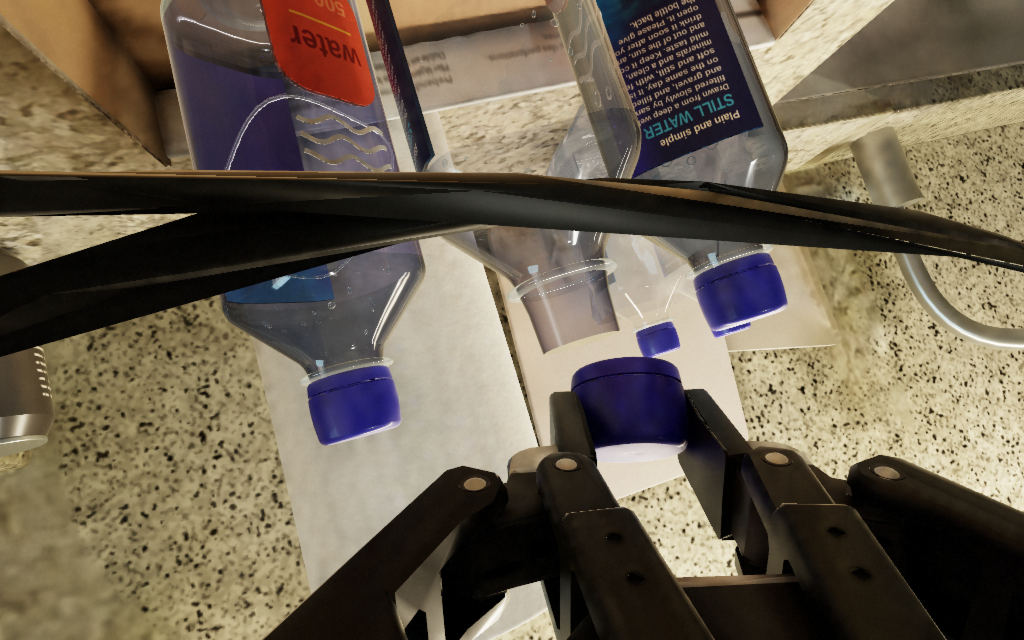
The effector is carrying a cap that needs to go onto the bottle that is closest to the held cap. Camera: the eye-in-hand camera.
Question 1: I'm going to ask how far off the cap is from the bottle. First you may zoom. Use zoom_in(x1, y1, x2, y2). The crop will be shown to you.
zoom_in(490, 250, 750, 510)
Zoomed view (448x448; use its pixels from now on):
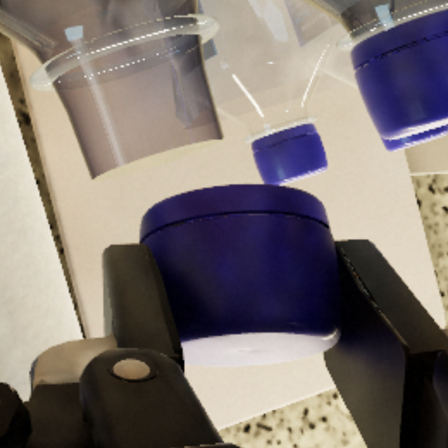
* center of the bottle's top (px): (157, 160)
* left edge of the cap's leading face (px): (140, 222)
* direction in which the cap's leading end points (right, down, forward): [-0.02, -0.92, 0.40]
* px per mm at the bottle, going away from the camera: 0.5
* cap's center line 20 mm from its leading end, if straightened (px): (271, 336)
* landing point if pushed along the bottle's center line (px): (207, 142)
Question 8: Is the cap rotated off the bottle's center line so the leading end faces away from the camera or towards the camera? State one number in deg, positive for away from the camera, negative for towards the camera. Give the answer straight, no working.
17.4
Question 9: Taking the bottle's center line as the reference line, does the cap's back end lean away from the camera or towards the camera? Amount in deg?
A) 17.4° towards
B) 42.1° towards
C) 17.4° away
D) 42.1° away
A
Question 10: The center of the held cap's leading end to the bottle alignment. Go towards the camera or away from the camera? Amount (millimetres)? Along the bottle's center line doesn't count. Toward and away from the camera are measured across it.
Can't tell exactly from this view: somewhere between 2.0 mm away and 16.0 mm away. A closer look or another angle would help.
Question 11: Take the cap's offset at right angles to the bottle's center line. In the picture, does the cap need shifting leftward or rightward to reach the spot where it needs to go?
It needs shifting leftward.
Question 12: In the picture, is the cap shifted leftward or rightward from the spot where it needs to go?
It's shifted rightward.
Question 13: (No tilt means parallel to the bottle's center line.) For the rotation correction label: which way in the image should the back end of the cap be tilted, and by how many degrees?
Right, 12.3°
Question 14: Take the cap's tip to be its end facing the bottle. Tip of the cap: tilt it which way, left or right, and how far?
12.3° to the left
